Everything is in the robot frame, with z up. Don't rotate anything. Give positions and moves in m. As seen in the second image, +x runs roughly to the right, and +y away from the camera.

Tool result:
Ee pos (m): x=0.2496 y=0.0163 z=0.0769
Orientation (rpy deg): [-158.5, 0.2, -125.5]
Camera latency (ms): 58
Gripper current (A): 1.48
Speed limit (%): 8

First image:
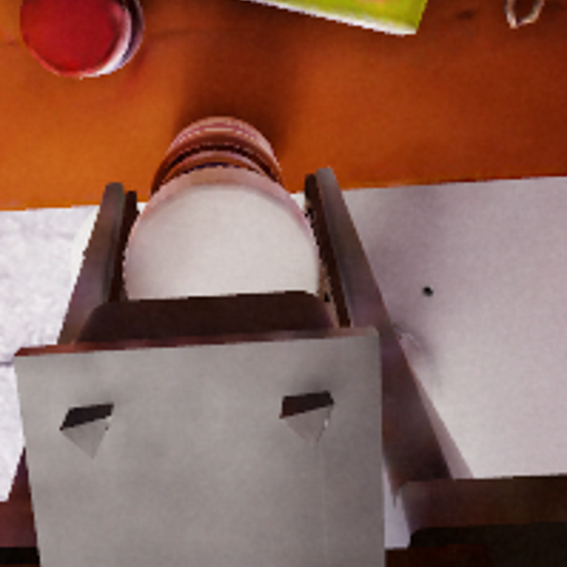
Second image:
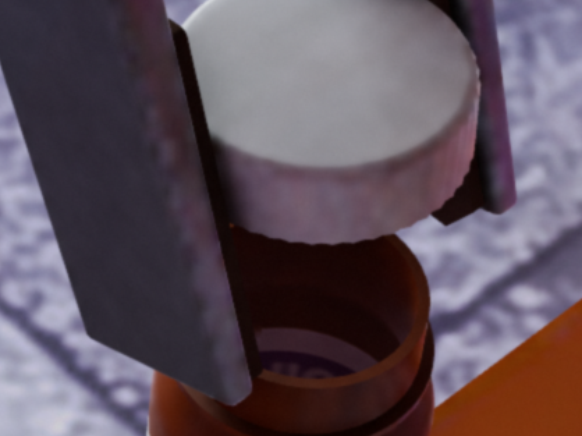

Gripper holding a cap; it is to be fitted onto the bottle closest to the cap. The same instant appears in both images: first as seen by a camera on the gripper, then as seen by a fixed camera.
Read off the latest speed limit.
8%
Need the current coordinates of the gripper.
x=0.2496 y=0.0163 z=0.0769
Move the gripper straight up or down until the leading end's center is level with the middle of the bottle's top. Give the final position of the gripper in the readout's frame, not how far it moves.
x=0.2496 y=0.0163 z=0.0474
